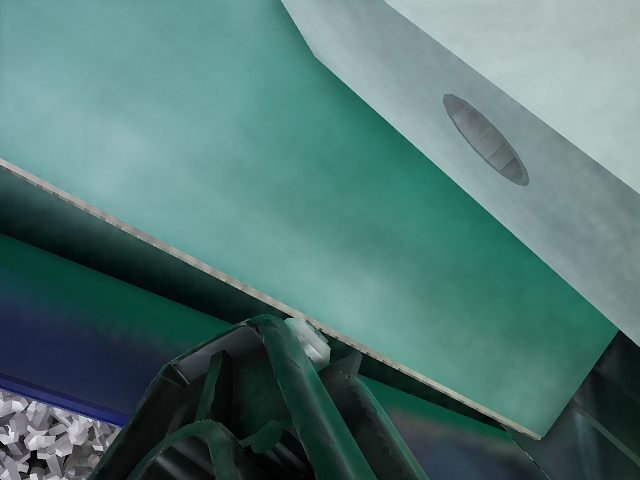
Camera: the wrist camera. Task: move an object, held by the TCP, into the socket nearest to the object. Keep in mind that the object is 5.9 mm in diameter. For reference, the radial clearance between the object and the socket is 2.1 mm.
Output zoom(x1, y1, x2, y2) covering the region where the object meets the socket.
zoom(260, 30, 640, 410)
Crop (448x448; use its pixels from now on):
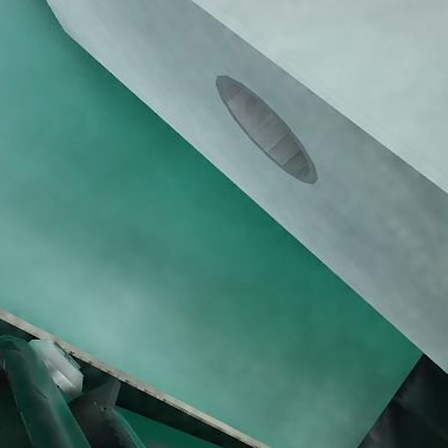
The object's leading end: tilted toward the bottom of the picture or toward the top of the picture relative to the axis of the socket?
up
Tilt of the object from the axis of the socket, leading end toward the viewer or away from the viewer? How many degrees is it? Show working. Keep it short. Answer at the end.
If it were straight, the object would be seen about 96° from end-on
It's seen about 92° from end-on
Its back end leans 96 - 92 = 4° toward the viewer, so its leading end points away from the viewer
Final answer: 4 degrees away
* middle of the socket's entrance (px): (265, 130)
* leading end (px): (68, 354)
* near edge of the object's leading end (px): (67, 355)
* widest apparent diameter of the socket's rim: 124 px
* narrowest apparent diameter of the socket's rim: 31 px
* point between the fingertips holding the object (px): (10, 409)
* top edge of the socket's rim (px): (223, 85)
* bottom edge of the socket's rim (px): (307, 176)
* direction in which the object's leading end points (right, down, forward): [0.71, -0.70, 0.06]
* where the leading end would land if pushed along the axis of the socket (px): (288, 156)
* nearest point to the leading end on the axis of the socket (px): (45, 328)
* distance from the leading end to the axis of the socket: 2.9 mm
